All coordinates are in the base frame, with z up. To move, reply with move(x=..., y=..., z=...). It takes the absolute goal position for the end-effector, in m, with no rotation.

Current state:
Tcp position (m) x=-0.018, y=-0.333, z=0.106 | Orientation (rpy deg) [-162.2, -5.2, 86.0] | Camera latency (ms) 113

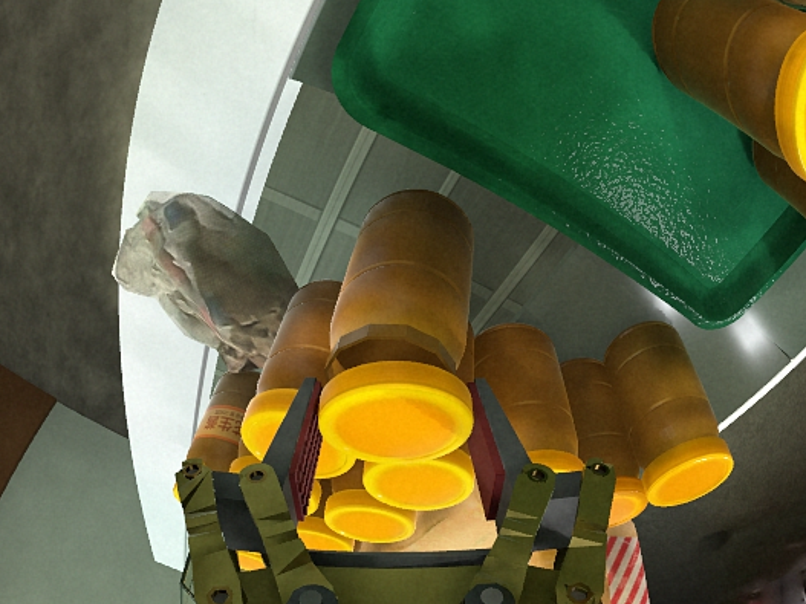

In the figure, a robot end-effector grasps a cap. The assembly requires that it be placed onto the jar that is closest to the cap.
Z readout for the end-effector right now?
0.106 m
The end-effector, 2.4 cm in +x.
move(x=0.006, y=-0.333, z=0.106)
